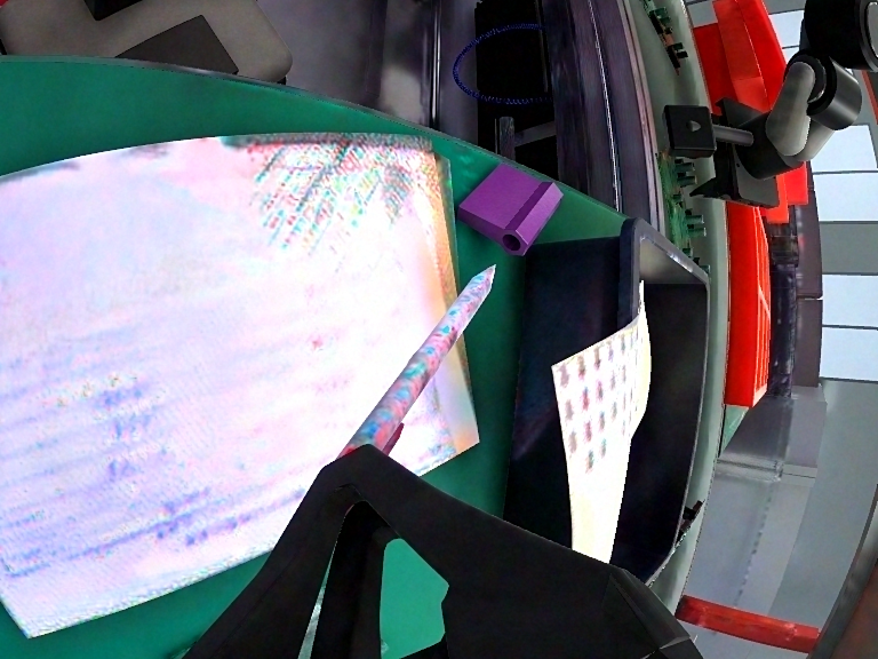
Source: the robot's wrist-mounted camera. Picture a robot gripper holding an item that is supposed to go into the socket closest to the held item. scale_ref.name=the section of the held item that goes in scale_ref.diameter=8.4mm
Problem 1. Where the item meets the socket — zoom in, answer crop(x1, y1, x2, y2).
crop(420, 180, 570, 330)
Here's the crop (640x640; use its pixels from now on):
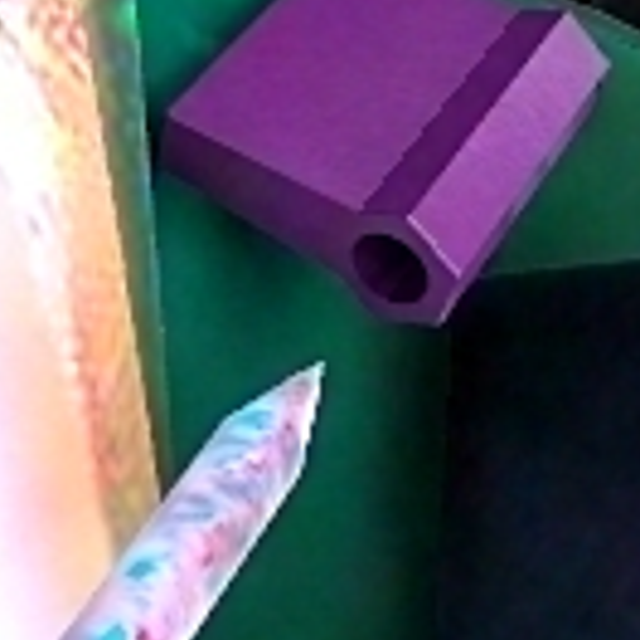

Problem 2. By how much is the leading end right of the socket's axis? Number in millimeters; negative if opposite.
0.2

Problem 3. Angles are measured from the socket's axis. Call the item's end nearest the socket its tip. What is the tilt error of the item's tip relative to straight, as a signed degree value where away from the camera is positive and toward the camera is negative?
+16°

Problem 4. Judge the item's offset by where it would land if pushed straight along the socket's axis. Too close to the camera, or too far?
Too close.

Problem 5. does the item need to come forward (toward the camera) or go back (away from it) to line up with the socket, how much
back, 6.9 mm

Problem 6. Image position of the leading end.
(320, 364)

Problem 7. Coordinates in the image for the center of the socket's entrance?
(389, 268)

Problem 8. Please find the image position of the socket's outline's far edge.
(372, 291)

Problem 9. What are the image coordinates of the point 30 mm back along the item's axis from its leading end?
(201, 534)

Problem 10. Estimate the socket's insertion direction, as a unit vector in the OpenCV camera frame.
[0.55, -0.71, 0.44]

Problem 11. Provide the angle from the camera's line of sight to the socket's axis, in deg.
48 deg

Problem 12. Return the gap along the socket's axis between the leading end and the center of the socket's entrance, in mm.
21.8 mm

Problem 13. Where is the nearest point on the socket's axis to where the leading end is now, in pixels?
(292, 396)

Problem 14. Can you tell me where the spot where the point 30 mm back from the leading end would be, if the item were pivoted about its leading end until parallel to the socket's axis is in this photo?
(158, 578)

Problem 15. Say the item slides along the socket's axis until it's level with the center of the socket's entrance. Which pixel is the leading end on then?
(417, 235)
